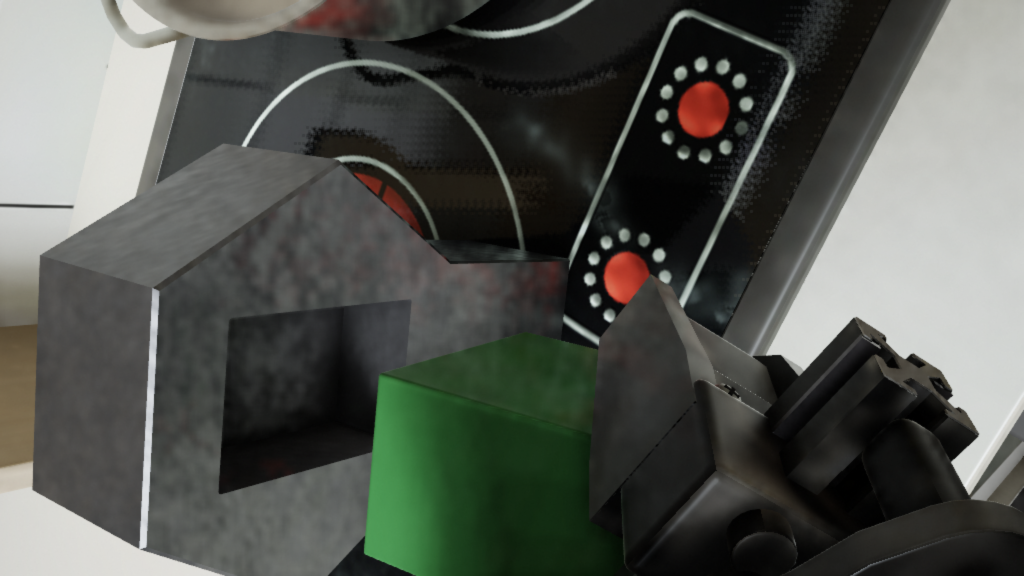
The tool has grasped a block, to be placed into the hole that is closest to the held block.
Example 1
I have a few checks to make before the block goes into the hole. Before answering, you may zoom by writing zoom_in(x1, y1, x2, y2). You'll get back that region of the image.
zoom_in(140, 36, 680, 576)
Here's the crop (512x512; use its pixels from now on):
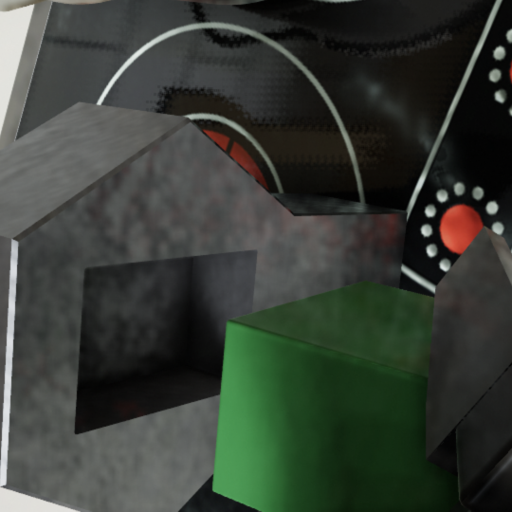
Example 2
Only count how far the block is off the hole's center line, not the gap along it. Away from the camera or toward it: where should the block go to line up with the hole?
Toward it
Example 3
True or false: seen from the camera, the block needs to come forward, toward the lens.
True
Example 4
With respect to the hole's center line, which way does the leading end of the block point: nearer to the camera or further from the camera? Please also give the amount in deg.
Nearer, 5.1°
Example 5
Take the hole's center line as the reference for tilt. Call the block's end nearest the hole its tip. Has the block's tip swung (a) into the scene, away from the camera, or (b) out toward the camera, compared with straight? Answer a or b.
b
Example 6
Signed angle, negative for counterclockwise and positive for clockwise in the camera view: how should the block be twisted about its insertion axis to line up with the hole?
1.7°
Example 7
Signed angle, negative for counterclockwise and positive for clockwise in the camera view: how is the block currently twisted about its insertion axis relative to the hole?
-1.7°
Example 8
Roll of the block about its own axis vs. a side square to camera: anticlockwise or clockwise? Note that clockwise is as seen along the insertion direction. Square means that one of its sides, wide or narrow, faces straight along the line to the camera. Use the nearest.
Anticlockwise
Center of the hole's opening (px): (173, 334)
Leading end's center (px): (295, 375)
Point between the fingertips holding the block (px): (426, 399)
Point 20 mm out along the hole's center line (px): (263, 364)
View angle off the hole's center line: 46.3°
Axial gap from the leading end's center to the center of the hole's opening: 23.4 mm
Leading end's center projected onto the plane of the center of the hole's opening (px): (189, 340)
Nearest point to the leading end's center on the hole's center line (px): (280, 369)
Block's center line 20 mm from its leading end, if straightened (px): (401, 411)
